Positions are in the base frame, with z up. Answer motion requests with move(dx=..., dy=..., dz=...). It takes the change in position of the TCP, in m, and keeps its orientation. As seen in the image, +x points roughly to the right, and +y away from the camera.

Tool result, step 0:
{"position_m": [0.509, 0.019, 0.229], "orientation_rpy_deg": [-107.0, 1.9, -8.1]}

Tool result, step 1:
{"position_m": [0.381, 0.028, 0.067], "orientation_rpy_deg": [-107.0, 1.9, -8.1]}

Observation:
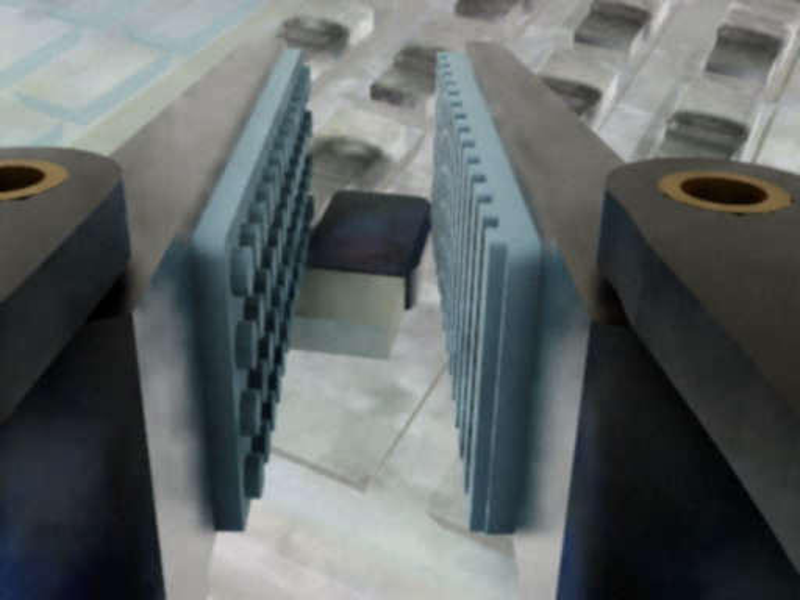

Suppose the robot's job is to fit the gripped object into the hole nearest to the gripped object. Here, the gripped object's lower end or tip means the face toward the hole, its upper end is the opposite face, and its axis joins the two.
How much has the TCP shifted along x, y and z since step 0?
[-0.128, 0.009, -0.162]
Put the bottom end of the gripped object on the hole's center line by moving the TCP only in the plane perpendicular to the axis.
move(dx=0.000, dy=0.002, dz=0.000)
